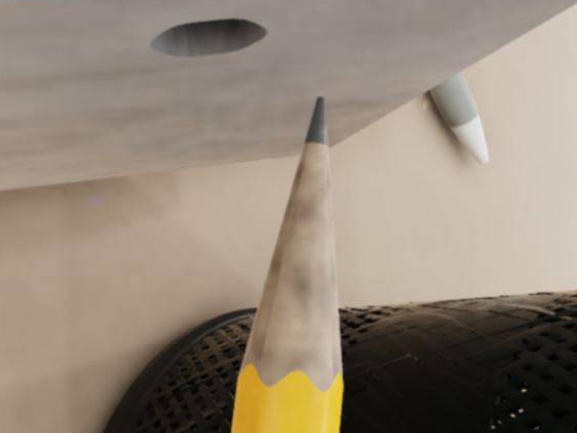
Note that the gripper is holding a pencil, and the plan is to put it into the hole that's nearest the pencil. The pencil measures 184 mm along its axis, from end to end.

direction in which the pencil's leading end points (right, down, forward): [0.10, -0.97, 0.23]

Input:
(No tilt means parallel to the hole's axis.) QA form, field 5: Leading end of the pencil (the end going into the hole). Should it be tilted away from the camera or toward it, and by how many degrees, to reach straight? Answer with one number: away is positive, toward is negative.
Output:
-5°

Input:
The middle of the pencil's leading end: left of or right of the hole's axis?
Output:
right
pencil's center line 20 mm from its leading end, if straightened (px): [364, 369]
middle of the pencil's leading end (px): [321, 96]
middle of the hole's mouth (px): [209, 39]

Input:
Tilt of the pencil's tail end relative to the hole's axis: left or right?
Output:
left

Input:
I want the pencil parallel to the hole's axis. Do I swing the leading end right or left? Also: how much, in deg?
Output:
left, 15°
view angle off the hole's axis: 73°
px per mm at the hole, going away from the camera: 4.7

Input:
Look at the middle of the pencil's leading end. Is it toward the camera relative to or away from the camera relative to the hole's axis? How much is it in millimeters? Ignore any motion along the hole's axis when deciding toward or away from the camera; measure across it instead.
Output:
away, 6.5 mm
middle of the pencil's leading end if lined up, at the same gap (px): [216, 91]
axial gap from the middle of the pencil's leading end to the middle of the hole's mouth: 3.6 mm
